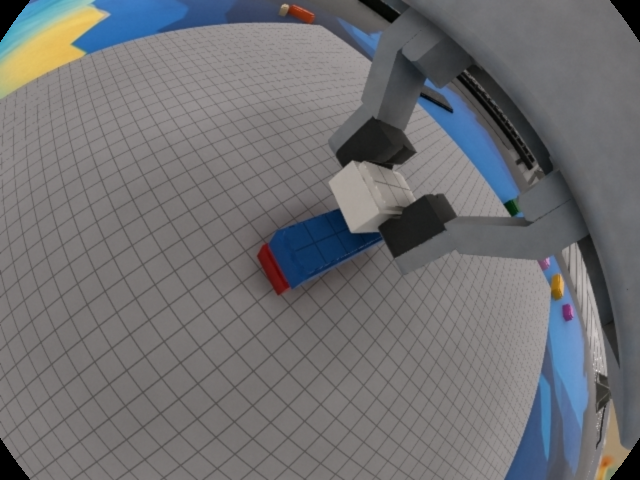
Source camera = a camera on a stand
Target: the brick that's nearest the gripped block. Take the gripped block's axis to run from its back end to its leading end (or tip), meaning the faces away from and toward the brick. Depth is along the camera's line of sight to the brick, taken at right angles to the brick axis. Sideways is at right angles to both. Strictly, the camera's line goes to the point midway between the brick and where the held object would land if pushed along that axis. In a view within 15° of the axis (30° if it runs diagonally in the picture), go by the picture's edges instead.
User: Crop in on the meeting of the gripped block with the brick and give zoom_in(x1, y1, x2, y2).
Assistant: zoom_in(220, 100, 460, 340)
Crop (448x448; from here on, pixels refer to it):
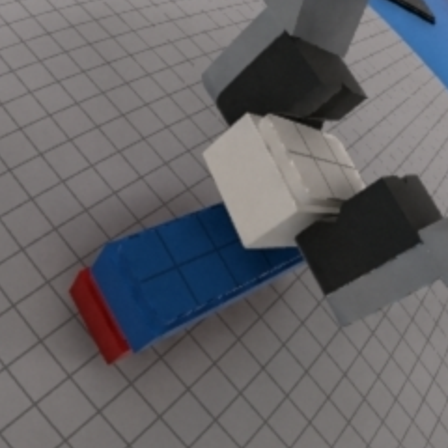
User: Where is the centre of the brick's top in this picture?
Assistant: (252, 234)
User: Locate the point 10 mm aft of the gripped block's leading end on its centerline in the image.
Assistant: (319, 167)
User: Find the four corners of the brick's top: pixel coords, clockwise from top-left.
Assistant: (115, 241), (312, 171), (349, 229), (162, 326)
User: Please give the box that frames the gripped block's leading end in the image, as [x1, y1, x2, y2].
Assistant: [201, 152, 328, 248]
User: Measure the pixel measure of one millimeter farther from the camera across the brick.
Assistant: 4.4
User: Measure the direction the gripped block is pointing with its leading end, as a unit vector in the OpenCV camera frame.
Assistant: [-0.62, 0.46, 0.64]
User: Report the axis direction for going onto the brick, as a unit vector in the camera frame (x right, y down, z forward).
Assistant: [-0.40, 0.40, 0.82]
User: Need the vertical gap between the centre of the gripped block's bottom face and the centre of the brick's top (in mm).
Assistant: 7.4 mm
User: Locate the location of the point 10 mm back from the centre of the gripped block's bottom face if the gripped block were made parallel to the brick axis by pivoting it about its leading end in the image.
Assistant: (308, 167)
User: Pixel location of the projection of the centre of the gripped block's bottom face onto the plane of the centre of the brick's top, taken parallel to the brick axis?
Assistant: (248, 224)
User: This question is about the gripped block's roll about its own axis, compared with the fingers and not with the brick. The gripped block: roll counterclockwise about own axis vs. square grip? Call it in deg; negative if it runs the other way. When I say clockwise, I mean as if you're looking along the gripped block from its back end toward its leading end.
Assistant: -8
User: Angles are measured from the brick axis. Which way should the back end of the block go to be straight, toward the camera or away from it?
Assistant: Toward the camera, by 16°.
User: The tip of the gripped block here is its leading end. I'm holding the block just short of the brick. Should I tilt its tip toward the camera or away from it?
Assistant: Away from the camera.
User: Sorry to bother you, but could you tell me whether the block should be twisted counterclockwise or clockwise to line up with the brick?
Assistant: Counterclockwise
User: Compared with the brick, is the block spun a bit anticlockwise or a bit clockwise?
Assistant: clockwise
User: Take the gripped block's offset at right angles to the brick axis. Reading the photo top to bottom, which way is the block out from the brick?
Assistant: Toward the top
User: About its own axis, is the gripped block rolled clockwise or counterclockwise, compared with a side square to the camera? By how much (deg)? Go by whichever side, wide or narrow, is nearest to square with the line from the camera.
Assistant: clockwise, 22°
